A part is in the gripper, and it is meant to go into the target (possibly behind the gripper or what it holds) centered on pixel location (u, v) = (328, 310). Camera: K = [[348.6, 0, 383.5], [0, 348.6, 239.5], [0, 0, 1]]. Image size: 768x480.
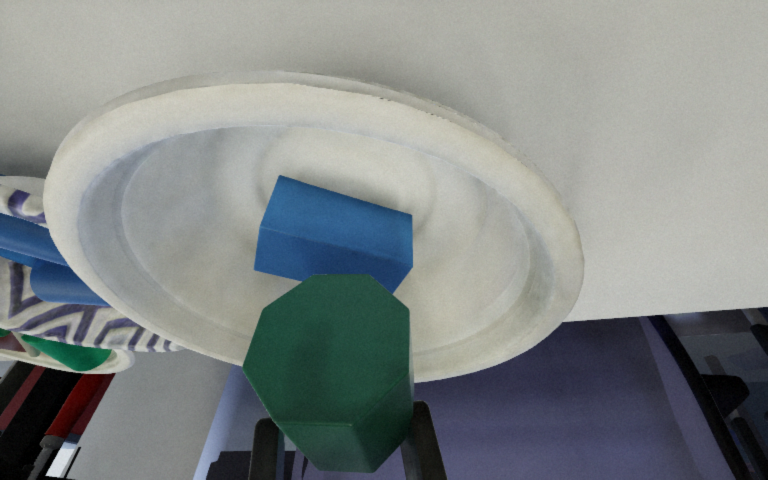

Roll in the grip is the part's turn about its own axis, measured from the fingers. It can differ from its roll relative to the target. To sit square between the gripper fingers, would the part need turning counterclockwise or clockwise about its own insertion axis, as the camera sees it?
Clockwise

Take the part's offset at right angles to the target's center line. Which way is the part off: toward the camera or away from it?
Toward the camera, 6.8 mm.

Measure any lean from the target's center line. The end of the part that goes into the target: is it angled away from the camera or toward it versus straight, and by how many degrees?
Away from the camera, 5°

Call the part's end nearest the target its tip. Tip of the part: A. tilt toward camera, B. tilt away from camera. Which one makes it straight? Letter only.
A

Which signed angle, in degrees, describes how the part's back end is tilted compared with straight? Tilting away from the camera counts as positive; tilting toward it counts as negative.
-5°

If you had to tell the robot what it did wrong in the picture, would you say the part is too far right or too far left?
I'd say it's too far right.
